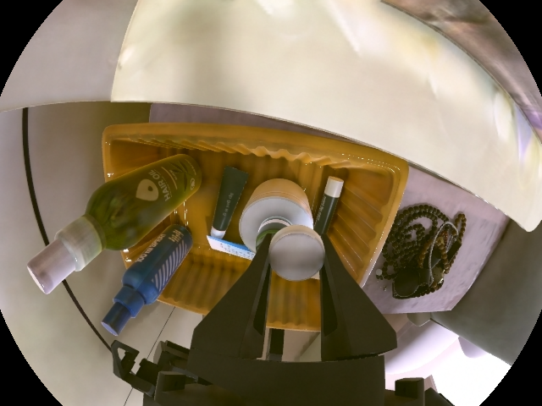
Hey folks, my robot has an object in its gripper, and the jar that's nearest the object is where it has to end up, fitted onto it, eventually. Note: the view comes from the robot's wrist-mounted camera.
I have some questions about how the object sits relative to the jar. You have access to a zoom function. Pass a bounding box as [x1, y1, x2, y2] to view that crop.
[220, 170, 390, 340]
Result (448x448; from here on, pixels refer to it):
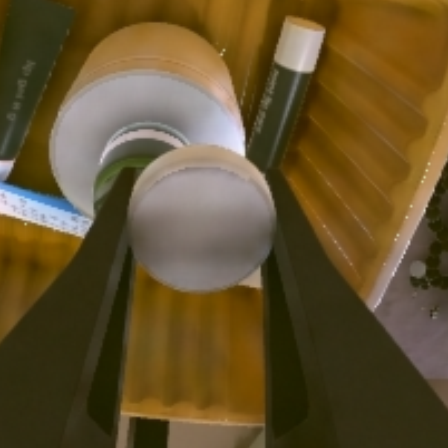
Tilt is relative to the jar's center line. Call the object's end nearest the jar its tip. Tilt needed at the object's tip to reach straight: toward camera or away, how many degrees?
Toward, 11°
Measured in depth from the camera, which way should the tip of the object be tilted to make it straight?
Toward the camera
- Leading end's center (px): (200, 212)
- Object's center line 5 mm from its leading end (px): (201, 221)
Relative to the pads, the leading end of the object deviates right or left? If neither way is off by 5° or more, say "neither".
neither
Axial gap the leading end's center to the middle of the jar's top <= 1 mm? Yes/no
No
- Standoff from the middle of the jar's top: 14.2 mm
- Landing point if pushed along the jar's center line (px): (199, 178)
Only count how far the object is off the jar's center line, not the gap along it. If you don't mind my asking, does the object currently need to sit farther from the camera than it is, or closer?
farther
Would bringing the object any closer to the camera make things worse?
Yes
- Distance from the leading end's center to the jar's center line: 19.8 mm
